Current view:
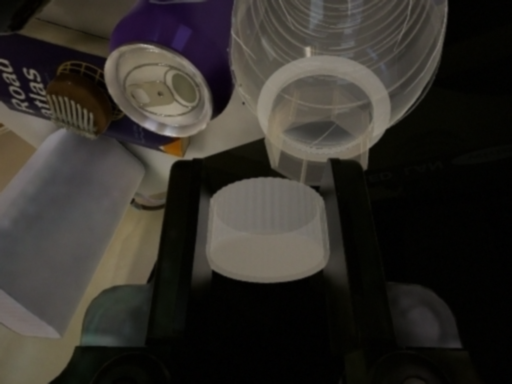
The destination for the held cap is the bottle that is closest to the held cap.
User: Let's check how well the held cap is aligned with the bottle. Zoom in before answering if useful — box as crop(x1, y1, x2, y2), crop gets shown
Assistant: crop(120, 80, 410, 370)
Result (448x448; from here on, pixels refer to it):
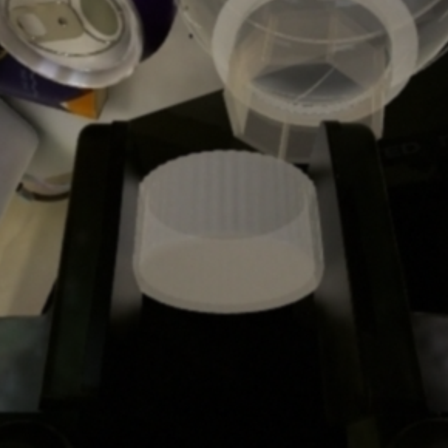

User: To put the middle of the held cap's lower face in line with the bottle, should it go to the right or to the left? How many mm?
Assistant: 9.2 mm right

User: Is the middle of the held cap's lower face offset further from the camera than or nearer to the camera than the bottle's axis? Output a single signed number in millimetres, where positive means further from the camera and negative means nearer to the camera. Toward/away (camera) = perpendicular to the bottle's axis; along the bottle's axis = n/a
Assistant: 14.7

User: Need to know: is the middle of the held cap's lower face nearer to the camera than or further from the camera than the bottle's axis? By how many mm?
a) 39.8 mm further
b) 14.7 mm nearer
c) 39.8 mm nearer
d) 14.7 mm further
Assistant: d

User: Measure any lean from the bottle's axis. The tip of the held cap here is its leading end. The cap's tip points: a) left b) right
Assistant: a

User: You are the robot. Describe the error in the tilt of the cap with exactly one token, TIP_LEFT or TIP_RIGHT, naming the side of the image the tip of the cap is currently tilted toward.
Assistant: TIP_LEFT

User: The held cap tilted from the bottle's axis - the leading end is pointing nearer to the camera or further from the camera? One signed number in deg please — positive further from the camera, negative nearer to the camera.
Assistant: -1
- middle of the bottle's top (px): [303, 116]
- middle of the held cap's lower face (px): [226, 203]
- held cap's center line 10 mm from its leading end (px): [226, 260]
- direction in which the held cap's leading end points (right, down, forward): [0.01, -0.82, 0.57]
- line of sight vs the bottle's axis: 47°
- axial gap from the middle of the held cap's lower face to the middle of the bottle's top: 7.9 mm
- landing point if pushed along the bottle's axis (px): [234, 165]
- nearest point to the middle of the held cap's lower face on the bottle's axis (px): [297, 158]
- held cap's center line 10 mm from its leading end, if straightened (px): [213, 258]
